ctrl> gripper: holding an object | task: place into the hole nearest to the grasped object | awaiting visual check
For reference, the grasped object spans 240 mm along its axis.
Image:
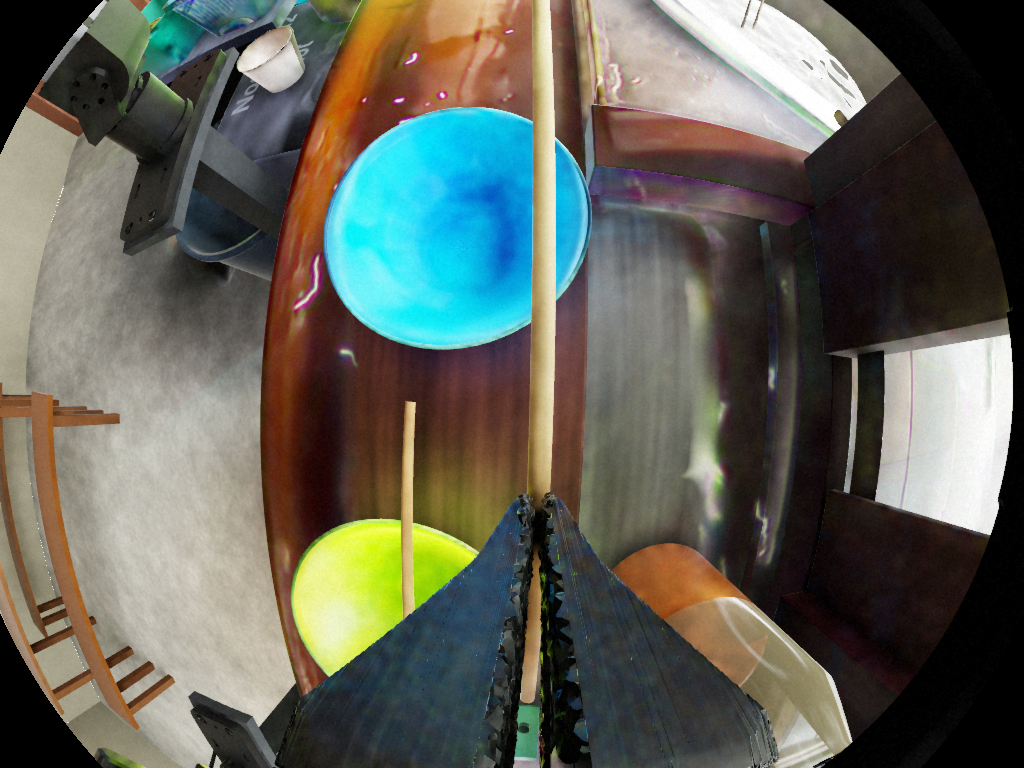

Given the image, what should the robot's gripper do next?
Swing the object's tail end 9° toward the bottom of the picture, pivoting on its leading end. Move the object 1.2 mm to the right and 2.9 mm toward the top of the picture. Then guide it straight in.
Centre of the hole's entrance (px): (523, 727)
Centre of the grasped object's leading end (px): (527, 697)
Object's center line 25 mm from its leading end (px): (529, 671)
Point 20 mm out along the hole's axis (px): (525, 720)
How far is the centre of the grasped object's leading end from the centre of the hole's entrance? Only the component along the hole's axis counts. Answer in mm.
Hard to tell from nearly end-on: roughly 61 to 88 mm. A side view would settle it.
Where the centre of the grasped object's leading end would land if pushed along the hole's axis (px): (521, 731)
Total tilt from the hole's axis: 9°
